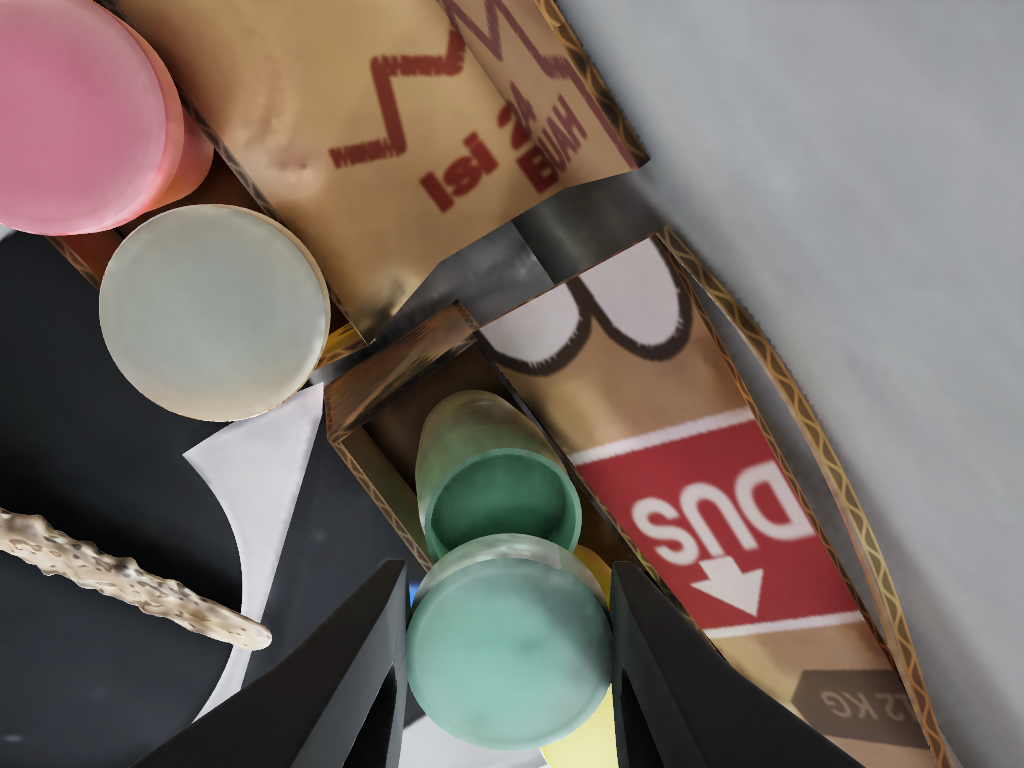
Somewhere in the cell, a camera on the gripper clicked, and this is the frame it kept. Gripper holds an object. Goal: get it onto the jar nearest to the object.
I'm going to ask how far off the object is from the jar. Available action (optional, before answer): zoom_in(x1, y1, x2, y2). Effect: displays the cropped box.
zoom_in(340, 328, 780, 768)
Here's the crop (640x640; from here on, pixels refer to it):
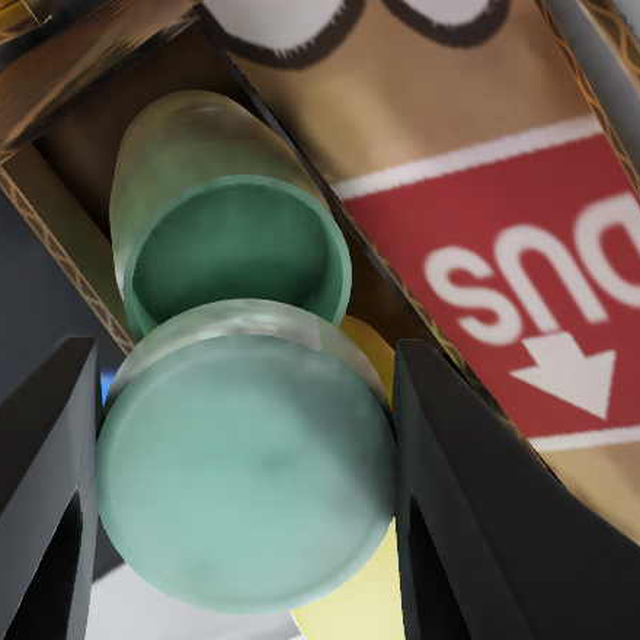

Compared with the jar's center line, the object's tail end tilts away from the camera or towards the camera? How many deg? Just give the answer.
4.8° towards

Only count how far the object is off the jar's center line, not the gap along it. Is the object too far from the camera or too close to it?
Too far from the camera, by 13 mm.

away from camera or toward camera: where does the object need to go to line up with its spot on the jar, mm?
toward camera, 13 mm

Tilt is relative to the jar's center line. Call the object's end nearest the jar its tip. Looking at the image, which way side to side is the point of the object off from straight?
Right
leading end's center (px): (246, 435)
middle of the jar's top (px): (239, 285)
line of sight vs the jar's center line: 24.4°
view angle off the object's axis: 27.9°
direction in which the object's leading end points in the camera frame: [0.00, -0.19, 0.98]
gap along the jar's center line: 7 mm
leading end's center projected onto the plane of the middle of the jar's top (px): (236, 401)
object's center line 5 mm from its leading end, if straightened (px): (254, 460)
